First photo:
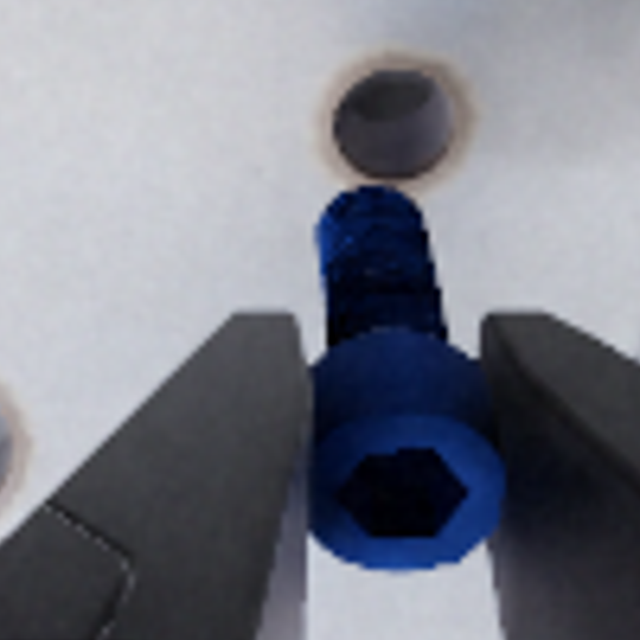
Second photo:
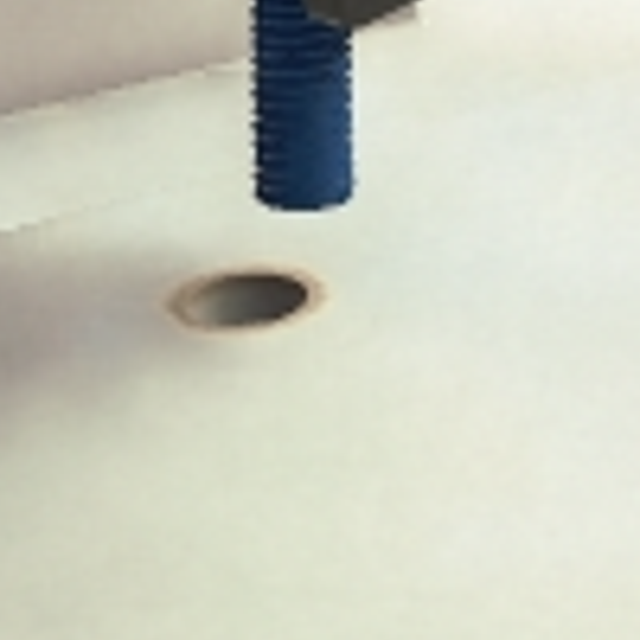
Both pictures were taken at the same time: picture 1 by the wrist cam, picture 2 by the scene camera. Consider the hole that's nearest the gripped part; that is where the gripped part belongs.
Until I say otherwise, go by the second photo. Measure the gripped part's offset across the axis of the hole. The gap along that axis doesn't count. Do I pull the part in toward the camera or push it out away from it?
Pull it in toward the camera, 1.2 mm.
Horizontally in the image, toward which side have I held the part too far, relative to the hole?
The right.
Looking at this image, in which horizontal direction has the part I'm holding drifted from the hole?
To the right.
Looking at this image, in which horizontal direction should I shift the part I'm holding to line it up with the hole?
To the left.
